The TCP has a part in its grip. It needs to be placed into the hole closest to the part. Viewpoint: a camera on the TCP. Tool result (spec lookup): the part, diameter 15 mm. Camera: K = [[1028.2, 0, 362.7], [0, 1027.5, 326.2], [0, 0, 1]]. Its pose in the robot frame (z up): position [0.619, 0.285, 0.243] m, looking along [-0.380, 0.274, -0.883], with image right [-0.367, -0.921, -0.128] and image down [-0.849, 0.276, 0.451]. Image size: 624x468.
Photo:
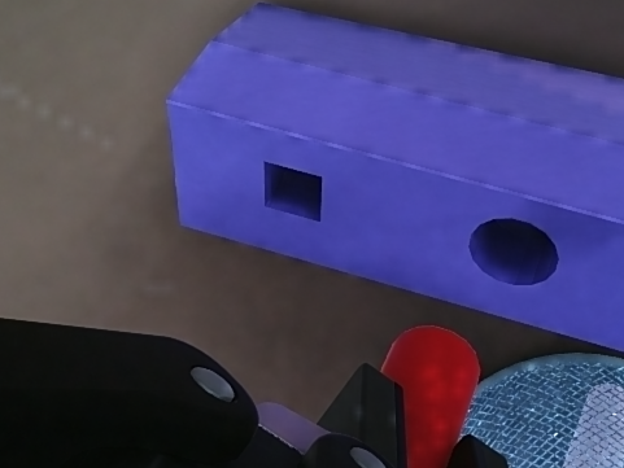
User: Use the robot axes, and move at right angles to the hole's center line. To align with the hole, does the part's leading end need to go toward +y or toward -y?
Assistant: -y
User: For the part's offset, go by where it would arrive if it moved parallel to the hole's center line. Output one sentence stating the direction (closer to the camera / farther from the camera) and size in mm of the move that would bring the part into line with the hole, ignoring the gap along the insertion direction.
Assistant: Move it 1 mm farther from the camera.
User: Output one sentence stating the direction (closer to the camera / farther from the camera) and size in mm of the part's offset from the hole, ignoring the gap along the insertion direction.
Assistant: The part is 1 mm closer to the camera.
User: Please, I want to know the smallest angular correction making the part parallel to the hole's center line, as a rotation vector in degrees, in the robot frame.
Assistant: [-4, -6, 1]
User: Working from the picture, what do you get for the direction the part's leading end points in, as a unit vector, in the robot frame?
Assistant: [0.15, -0.26, -0.95]
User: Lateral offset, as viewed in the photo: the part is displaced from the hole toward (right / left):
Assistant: Left
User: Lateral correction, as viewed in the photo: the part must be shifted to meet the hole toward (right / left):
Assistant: Right
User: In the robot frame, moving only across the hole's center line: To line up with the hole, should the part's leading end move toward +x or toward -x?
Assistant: -x
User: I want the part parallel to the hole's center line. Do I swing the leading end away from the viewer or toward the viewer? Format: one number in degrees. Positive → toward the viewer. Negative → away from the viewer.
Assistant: 7
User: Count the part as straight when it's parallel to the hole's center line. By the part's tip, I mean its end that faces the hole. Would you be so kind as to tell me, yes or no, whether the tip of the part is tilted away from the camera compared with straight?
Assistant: Yes
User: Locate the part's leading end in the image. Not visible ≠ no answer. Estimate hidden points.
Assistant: x=437, y=357
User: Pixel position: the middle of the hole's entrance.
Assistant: x=513, y=252
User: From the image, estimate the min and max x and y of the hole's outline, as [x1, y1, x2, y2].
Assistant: [469, 218, 557, 285]
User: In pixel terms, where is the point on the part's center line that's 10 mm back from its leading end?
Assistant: x=420, y=398
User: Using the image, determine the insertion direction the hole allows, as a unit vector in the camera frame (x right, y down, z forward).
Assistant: [0.32, -0.72, 0.62]
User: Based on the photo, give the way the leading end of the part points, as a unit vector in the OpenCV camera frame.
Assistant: [0.31, -0.63, 0.71]
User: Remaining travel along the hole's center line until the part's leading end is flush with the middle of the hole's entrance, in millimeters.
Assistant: 30 mm
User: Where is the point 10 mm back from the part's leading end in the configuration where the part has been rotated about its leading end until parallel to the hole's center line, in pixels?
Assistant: x=420, y=403
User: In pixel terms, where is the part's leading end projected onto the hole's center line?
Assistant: x=471, y=375
